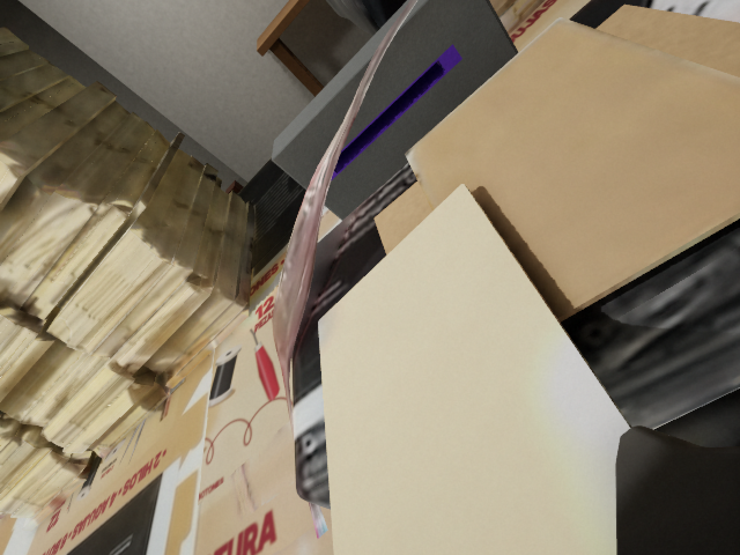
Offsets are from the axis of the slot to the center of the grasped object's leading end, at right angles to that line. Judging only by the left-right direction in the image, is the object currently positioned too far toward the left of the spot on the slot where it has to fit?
Yes

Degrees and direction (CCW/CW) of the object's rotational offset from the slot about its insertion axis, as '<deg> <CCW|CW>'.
6.1 CCW

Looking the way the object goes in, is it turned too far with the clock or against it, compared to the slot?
Against it

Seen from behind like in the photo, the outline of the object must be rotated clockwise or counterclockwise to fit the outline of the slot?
clockwise

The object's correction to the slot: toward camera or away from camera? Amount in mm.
Toward camera, 4 mm.

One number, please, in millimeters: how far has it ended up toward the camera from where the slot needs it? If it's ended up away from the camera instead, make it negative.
-4 mm
